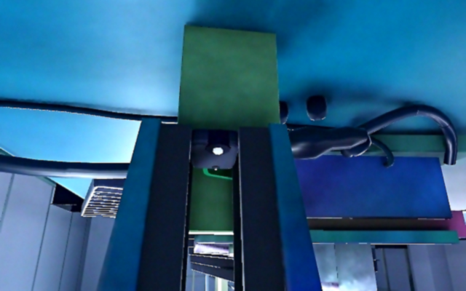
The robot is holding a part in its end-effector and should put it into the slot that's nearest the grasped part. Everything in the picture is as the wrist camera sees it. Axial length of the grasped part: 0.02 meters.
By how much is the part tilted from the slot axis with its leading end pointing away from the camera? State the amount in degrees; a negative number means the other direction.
-6
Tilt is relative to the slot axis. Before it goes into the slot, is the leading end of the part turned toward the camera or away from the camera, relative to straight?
toward
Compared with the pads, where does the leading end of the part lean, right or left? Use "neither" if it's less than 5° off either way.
neither
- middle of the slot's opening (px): [230, 168]
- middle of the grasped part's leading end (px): [212, 163]
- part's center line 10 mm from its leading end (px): [213, 150]
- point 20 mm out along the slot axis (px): [240, 148]
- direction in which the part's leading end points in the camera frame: [-0.10, 0.42, 0.90]
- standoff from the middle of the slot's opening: 2.6 mm
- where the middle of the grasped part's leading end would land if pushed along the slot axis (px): [212, 166]
